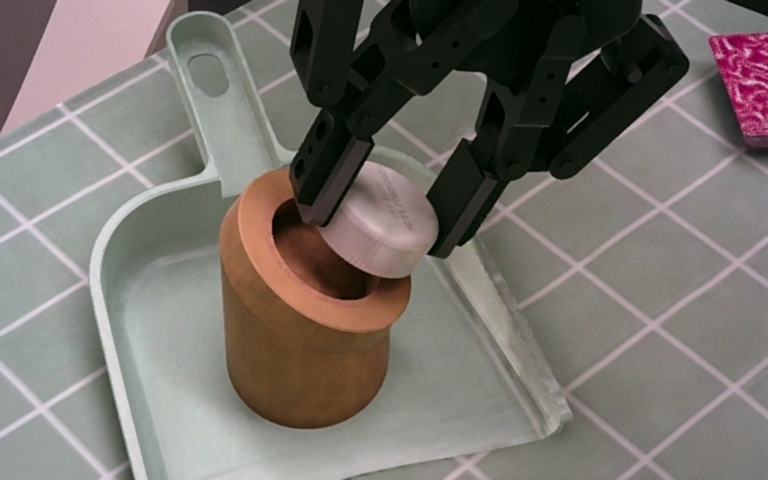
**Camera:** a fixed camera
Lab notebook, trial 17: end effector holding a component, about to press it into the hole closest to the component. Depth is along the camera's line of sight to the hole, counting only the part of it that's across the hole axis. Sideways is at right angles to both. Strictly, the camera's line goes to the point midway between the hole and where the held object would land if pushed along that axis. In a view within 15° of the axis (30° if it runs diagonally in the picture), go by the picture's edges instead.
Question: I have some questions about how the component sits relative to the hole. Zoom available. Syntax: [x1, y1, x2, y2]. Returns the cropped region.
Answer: [190, 60, 510, 380]
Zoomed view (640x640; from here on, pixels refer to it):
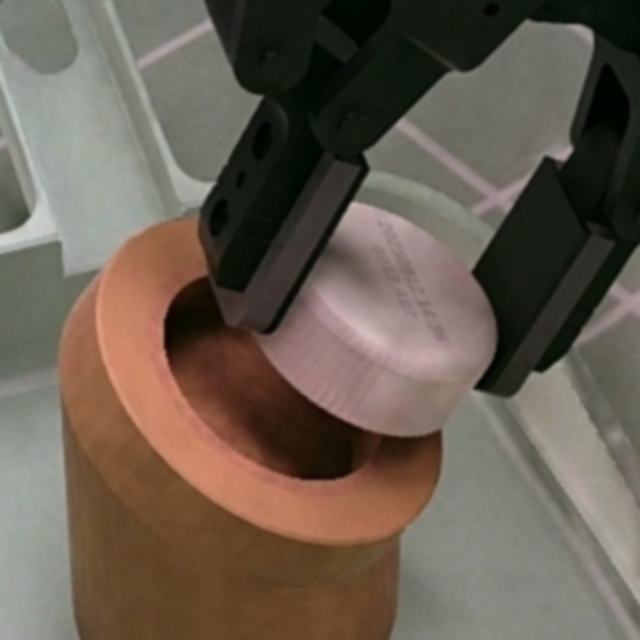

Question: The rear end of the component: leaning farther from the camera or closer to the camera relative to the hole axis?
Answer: farther

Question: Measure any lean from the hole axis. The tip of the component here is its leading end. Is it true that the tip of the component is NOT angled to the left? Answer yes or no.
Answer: yes

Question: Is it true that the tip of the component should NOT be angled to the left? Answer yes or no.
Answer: no

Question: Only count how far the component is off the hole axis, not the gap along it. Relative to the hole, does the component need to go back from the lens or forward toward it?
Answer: Forward toward the lens, 11.3 mm.

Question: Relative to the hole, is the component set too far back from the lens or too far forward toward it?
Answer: Too far back from the lens, 11.3 mm.

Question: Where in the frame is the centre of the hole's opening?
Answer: x=274, y=375

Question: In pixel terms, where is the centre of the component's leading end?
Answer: x=350, y=347

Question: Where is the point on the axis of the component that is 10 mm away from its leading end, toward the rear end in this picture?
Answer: x=379, y=306

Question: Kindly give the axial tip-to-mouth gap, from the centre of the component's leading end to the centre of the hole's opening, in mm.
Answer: 6.2

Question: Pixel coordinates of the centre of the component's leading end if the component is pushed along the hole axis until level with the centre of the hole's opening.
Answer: x=332, y=368
